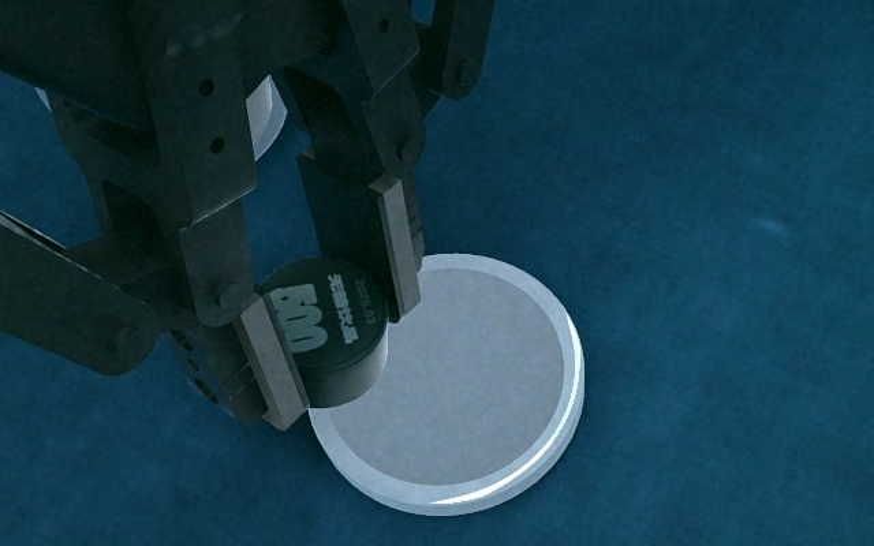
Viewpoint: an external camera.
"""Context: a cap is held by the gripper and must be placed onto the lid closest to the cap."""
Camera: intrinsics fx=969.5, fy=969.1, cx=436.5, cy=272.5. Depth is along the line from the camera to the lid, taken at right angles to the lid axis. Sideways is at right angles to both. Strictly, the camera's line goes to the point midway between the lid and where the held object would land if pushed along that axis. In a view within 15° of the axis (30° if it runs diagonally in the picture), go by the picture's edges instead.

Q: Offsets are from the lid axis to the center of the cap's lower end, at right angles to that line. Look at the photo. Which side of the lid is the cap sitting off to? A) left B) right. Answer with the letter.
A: A

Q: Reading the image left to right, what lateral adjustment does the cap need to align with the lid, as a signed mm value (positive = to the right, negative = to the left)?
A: +22.5 mm

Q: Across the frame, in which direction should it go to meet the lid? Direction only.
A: right

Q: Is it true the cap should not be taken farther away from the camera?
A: Yes

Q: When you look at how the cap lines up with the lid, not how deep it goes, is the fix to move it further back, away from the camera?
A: No

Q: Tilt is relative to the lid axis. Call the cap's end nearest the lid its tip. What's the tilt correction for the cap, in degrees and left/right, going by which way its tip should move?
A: 11° right

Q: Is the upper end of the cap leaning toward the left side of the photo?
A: No

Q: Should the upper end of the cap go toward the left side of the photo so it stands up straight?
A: Yes
